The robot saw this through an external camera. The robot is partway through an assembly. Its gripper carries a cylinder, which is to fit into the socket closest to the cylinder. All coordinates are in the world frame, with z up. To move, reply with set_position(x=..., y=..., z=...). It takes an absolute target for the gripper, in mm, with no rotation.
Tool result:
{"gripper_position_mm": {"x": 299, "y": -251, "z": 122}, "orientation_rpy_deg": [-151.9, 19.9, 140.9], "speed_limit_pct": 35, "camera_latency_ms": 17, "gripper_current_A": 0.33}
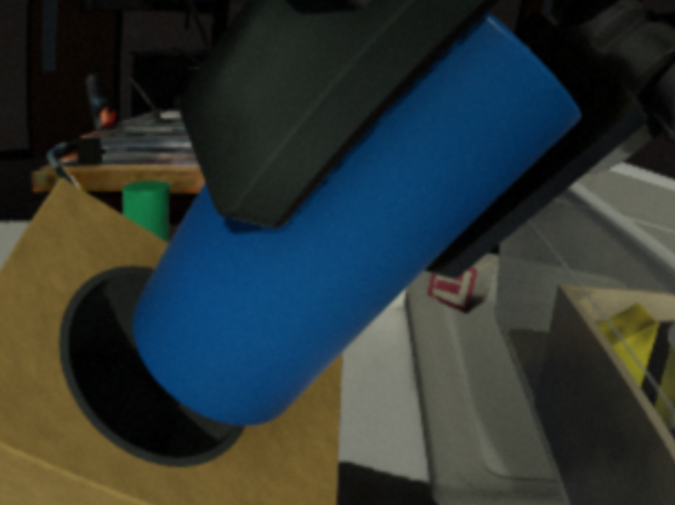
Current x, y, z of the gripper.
{"x": 299, "y": -251, "z": 122}
